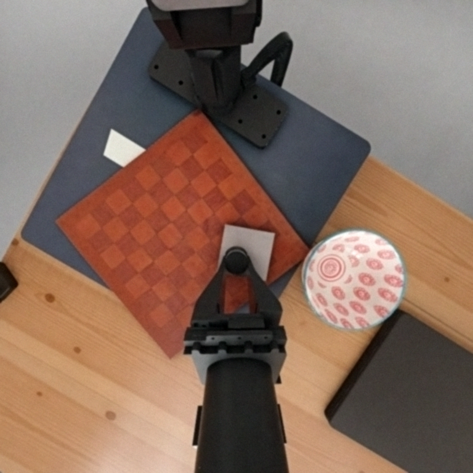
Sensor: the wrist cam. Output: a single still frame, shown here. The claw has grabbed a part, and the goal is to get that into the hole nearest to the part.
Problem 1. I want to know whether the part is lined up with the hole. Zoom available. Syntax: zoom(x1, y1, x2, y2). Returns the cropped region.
zoom(190, 200, 290, 300)
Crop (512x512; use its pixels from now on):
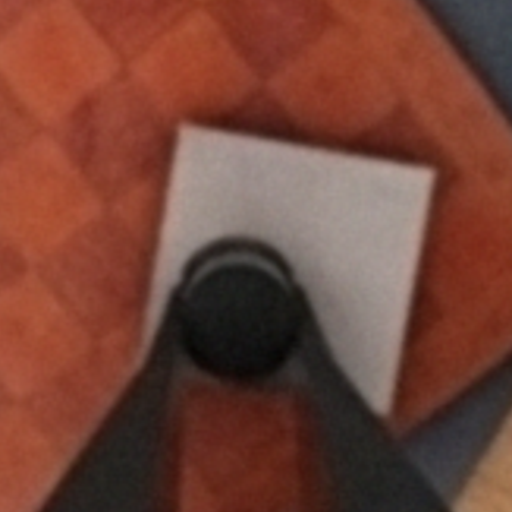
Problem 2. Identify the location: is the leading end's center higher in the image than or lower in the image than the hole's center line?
Lower
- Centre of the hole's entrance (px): (237, 296)
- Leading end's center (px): (238, 305)
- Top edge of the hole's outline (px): (237, 236)
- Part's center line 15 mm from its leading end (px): (238, 317)
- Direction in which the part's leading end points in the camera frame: [0.00, -0.04, 1.00]
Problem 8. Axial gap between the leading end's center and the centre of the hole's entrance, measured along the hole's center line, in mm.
Can't tell exactly from nearly end-on: probably 0 to 7 mm. A side view would help.
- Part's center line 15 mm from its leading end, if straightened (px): (238, 317)
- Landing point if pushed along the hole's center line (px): (238, 303)
